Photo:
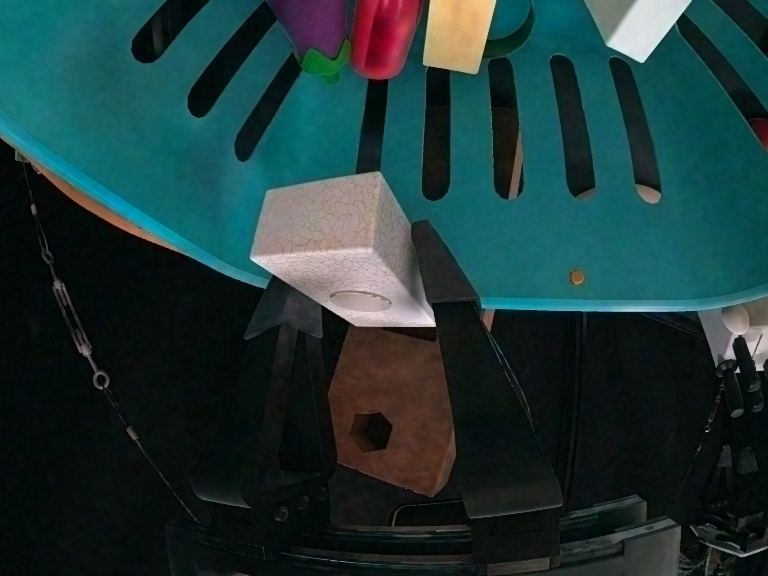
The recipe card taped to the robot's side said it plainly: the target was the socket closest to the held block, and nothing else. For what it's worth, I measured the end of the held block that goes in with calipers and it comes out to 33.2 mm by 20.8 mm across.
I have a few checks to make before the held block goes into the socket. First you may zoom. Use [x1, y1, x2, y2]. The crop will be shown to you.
[270, 190, 490, 410]
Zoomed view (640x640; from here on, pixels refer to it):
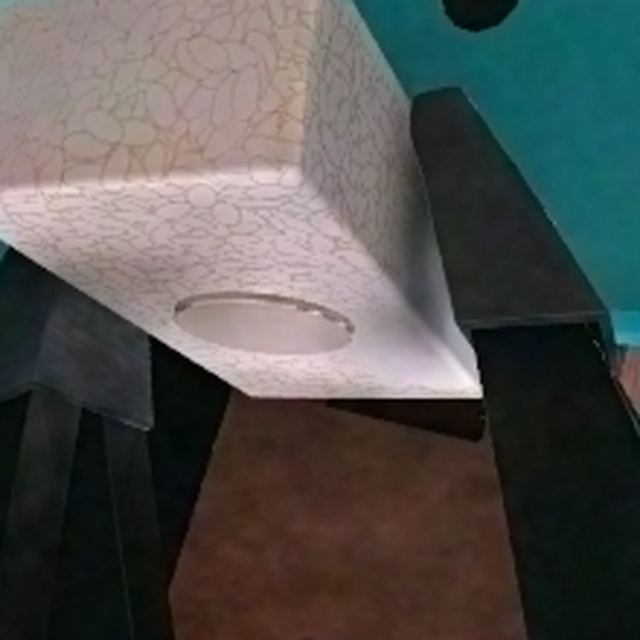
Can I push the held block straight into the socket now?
Not yet. Twist the held block 12° clockwise, as seen from its tail end. Move the held block 3 mm left and 3 mm up in the image. Then guide it straight in.
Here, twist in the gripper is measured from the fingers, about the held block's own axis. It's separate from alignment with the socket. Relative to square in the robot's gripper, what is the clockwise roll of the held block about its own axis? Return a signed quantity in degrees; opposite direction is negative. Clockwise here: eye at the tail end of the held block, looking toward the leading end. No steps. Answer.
9
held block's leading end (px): (370, 324)
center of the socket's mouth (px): (396, 353)
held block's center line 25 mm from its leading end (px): (304, 259)
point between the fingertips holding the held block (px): (267, 148)
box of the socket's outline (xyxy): [281, 272, 516, 443]
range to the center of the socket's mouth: 17.0 cm
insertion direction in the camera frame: [0.33, 0.33, 0.88]
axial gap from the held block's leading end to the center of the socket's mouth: 24 mm
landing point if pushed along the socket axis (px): (416, 370)
